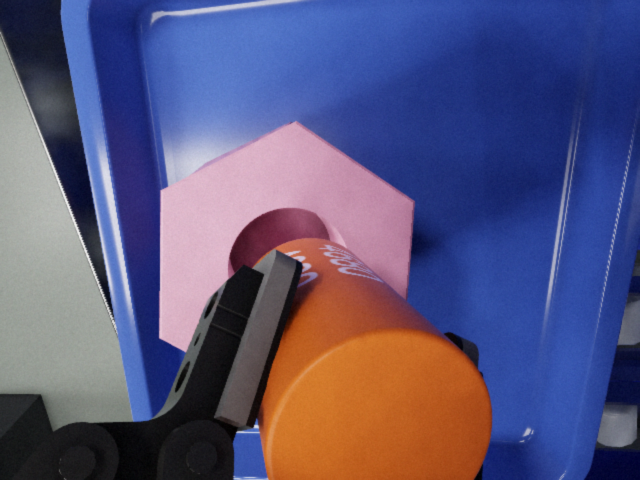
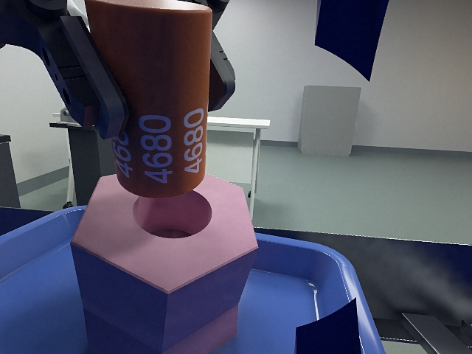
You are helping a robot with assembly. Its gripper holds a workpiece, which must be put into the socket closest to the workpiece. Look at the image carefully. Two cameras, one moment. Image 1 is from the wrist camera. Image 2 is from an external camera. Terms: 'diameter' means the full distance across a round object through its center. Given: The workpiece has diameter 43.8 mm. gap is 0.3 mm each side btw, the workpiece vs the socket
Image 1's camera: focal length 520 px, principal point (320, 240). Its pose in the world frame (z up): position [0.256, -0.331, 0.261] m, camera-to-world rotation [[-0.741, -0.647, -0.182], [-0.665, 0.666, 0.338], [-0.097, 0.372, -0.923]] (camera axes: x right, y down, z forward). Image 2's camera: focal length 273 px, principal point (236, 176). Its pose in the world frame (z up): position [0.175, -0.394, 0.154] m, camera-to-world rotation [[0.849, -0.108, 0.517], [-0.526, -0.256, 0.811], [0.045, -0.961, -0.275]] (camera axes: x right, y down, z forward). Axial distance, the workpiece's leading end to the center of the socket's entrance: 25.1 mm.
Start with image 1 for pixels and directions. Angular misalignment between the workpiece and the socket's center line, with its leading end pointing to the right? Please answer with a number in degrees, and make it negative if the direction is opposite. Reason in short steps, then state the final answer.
Leading end at (307, 304)
50 mm back along its center line: (348, 378)
If it were straight, that would be at (336, 362)
The difference has a component of 12.4 px to the right
At about 4.34 px/mm, that's 12.4 / 4.34 = 2.9 mm
Its rear end leans asin(2.9 / 50) = 3° that way, so its leading end points to the left
=> -3

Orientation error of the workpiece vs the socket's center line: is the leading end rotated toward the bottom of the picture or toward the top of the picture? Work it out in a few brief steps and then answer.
Leading end at (307, 304)
50 mm back along its center line: (348, 378)
If it were straight, that would be at (336, 362)
The difference has a component of 16.5 px toward the bottom of the picture
At about 4.2 px/mm, that's 16.5 / 4.2 = 3.9 mm
Its rear end leans asin(3.9 / 50) = 4° that way, so its leading end points toward the top of the picture
=> up

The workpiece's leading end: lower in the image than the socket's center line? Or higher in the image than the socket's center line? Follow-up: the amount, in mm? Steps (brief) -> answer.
Leading end at (307, 304), socket at (289, 268)
Gap along the axis ≈ 25.1 mm
Pushed straight in, it lands at (298, 286)
Its miss has a component of 17.7 px toward the bottom of the picture
Scale that way ≈ 2.68 px/mm
Offset = 17.7 / 2.68 = 6.6 mm
=> 6.6 mm lower
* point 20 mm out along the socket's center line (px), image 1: (295, 280)
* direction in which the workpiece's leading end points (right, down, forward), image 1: [-0.21, -0.22, 0.95]
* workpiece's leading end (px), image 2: (162, 172)
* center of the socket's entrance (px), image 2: (173, 209)
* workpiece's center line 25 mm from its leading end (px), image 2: (159, 128)
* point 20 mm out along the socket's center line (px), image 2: (176, 181)
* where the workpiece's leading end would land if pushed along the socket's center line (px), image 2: (160, 208)

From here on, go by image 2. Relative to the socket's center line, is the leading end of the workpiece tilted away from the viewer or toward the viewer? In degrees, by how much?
1 deg away
